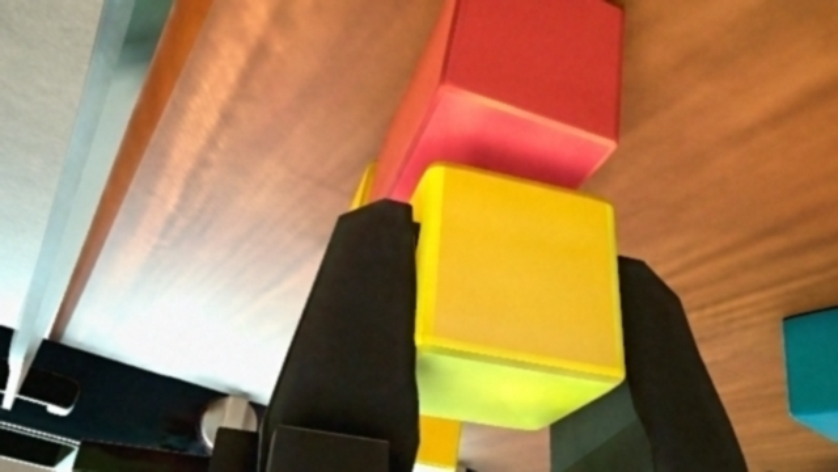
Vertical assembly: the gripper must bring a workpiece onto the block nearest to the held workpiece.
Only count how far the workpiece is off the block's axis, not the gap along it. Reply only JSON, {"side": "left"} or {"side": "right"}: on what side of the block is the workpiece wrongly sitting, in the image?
{"side": "right"}
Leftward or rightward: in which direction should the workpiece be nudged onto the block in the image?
Leftward
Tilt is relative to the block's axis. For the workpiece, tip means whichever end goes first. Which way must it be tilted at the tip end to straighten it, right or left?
right
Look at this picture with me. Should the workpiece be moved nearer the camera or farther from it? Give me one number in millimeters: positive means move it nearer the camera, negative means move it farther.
-9.4 mm
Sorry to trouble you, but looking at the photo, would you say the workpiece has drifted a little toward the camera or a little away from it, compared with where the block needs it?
toward
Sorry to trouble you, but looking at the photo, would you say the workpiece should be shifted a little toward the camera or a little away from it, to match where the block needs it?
away
